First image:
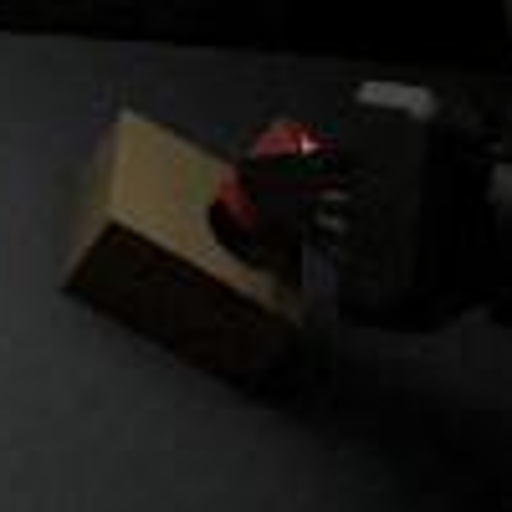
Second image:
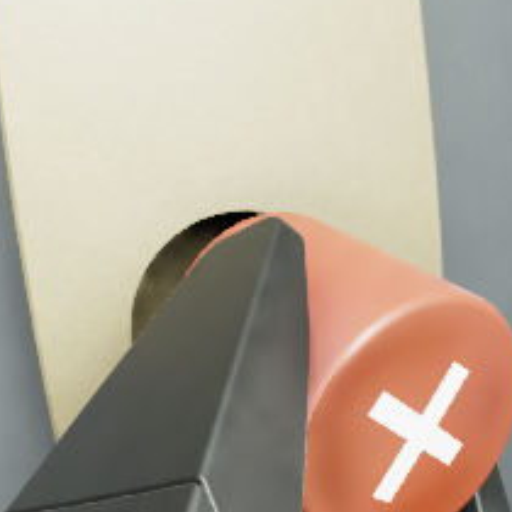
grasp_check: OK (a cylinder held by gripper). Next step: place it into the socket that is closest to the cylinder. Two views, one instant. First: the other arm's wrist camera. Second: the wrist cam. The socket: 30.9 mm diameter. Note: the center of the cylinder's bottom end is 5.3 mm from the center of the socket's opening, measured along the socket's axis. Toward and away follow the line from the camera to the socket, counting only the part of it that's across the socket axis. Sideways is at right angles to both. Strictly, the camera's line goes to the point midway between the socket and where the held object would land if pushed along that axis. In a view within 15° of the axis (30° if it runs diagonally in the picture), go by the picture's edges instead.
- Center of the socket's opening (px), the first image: [245, 234]
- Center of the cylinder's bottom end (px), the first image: [249, 217]
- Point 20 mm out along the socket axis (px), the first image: [276, 192]
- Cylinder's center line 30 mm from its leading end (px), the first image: [308, 153]
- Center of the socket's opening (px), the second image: [244, 325]
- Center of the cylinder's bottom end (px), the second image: [267, 320]
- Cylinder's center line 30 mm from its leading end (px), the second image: [415, 422]
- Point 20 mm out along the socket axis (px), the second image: [293, 364]
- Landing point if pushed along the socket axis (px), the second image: [255, 311]
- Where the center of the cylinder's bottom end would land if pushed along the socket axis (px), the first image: [241, 228]
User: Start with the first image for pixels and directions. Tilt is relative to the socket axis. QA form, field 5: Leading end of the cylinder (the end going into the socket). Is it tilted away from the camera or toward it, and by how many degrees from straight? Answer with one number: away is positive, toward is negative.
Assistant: -14°
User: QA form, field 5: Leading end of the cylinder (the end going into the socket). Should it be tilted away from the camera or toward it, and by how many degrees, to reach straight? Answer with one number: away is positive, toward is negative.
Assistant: 14°
